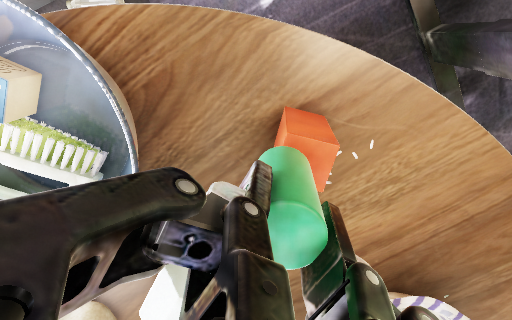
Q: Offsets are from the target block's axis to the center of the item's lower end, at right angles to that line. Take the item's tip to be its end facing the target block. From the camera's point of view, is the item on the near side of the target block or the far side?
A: The far side.
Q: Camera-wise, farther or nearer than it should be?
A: Farther
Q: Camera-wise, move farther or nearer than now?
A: Nearer
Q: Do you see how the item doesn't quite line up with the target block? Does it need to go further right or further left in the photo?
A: It needs to go further right.
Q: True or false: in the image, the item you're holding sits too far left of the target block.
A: True
